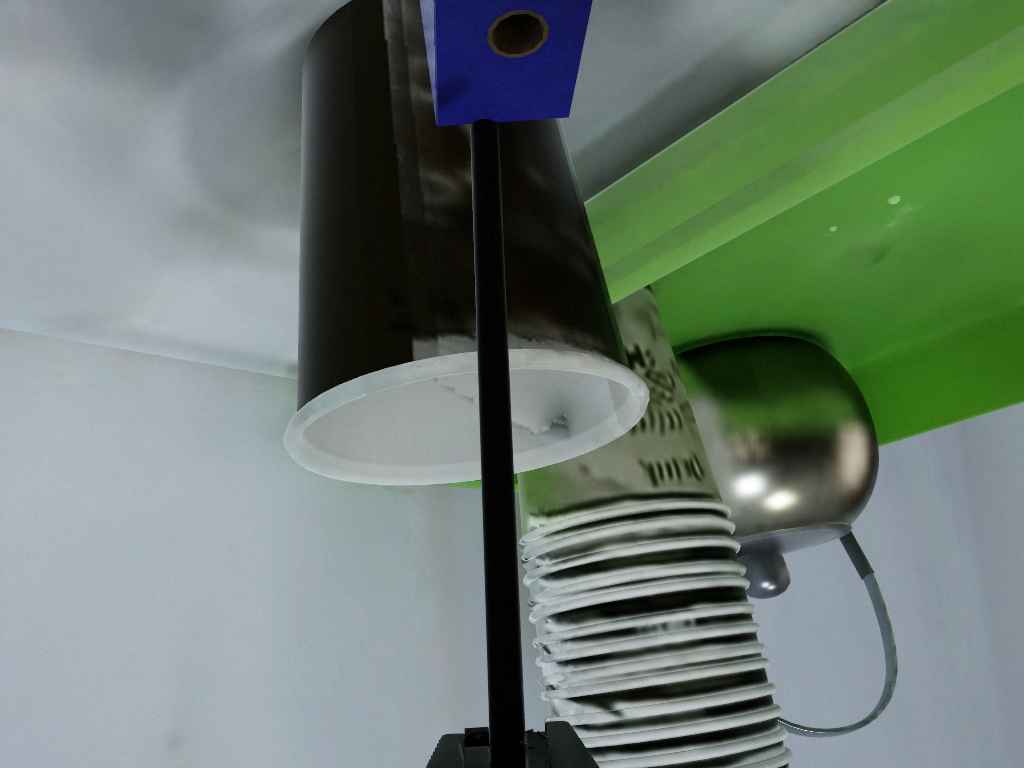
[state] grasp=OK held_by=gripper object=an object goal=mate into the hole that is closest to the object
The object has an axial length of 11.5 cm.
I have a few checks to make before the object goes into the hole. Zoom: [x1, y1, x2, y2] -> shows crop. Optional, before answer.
[280, 0, 670, 390]
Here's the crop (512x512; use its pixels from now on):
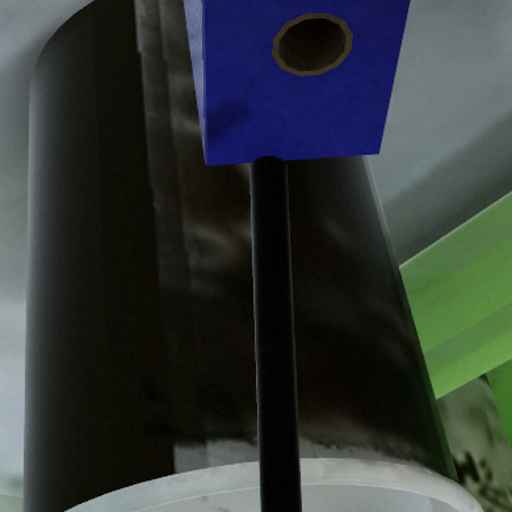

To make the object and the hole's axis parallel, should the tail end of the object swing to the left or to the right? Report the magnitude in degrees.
6 degrees right

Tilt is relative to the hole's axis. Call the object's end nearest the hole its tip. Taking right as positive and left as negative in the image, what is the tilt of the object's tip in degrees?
6°

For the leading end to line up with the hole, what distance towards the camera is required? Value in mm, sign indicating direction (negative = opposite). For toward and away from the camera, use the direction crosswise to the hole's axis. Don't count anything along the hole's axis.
6

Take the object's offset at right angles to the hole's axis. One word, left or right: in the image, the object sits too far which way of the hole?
left

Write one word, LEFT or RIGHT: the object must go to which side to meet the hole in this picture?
RIGHT

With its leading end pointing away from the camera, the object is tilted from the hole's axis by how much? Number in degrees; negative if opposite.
-2

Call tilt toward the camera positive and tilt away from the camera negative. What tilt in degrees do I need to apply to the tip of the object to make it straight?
-2°

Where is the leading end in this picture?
(268, 167)

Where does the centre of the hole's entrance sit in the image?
(312, 45)

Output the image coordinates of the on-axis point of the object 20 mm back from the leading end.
(274, 325)

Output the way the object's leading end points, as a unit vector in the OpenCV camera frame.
[-0.04, -0.95, 0.32]

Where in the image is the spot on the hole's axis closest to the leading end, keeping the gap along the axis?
(326, 120)

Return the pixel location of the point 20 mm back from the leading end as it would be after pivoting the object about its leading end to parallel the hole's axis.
(292, 319)

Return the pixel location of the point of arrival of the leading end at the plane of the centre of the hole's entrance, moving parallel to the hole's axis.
(256, 94)
